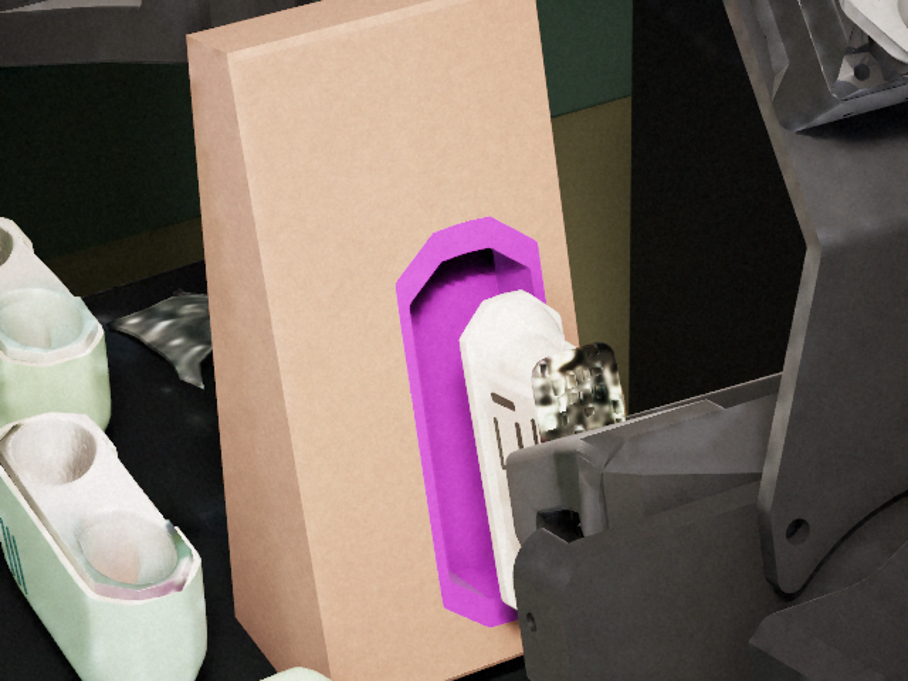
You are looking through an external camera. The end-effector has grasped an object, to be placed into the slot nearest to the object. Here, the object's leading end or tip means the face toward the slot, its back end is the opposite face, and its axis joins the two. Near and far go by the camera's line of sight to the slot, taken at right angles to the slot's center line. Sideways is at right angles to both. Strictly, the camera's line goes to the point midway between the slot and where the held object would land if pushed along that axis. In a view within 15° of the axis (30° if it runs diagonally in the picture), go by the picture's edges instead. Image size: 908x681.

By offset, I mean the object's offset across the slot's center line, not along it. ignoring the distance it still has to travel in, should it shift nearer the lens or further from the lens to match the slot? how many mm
nearer the lens, 3.6 mm

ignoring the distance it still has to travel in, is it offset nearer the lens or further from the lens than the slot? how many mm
further from the lens, 3.6 mm

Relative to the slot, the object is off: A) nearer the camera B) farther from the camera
B

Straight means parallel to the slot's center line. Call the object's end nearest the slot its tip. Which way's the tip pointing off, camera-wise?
Away from the camera.

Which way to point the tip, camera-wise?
Toward the camera.

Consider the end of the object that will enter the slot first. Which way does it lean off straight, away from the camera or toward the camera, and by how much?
Away from the camera, 3°

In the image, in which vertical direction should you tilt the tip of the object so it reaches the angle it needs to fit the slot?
Up

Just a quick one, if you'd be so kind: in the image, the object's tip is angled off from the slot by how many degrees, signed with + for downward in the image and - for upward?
+3°

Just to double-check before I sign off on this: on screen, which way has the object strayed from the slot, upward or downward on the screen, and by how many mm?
Downward, 1.0 mm
